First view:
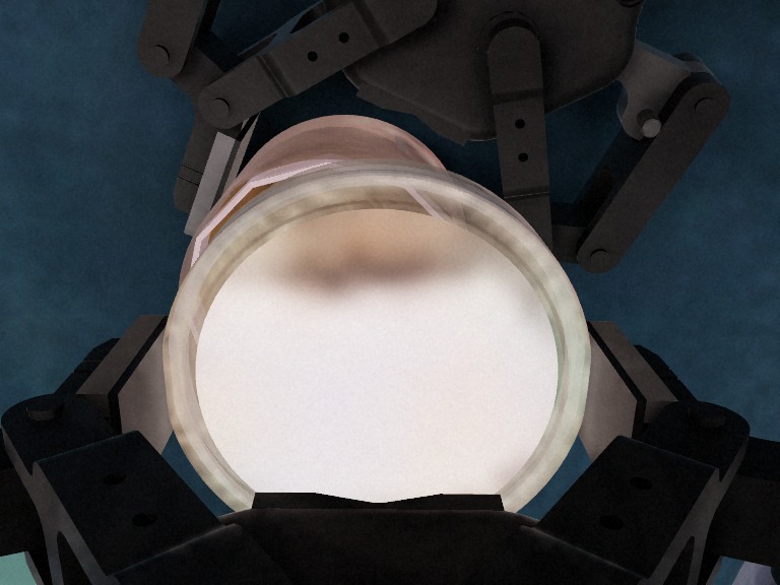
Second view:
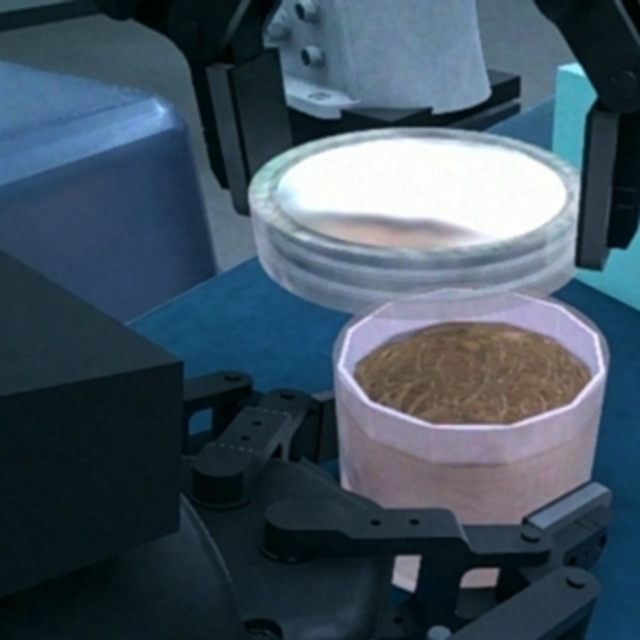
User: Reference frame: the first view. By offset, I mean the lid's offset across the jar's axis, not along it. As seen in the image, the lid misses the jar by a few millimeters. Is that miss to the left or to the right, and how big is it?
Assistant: To the right, 12.4 mm
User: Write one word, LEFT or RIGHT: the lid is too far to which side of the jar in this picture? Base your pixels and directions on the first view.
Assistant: RIGHT
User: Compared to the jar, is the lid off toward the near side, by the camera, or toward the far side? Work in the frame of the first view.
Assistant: Toward the near side, 4.9 mm.
